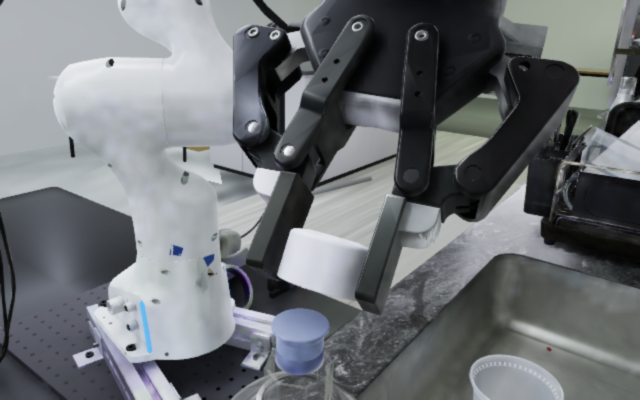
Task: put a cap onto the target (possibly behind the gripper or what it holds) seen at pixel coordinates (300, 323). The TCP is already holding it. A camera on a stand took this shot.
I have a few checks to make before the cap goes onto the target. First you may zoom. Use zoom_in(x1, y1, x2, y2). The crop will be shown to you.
zoom_in(220, 190, 410, 380)
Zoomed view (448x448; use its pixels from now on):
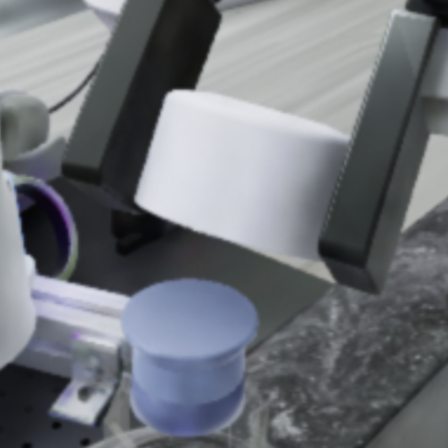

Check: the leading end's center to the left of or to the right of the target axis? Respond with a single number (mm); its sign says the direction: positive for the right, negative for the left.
7

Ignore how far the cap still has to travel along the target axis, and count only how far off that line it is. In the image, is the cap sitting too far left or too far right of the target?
Right

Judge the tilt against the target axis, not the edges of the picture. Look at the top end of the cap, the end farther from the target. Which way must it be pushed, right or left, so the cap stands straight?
Left

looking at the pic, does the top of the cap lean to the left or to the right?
right

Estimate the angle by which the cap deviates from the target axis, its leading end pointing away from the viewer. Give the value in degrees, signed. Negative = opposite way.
-23

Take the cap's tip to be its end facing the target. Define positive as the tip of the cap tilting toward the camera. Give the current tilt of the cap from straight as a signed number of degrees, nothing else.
23

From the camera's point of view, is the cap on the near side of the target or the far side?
The far side.

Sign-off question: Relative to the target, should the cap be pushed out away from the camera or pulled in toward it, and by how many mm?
In toward the camera, 5 mm

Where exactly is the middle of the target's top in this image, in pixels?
(189, 314)

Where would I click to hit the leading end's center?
(236, 229)

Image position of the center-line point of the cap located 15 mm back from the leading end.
(263, 133)

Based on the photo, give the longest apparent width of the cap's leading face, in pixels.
213 px

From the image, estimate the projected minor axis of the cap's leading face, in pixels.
25 px

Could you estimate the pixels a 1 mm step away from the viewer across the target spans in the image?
3.8

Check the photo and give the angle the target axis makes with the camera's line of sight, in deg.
56 degrees

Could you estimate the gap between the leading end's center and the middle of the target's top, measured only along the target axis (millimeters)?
12 mm

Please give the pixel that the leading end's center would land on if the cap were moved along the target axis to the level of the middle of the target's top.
(234, 296)

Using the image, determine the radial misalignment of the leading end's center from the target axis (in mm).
9 mm
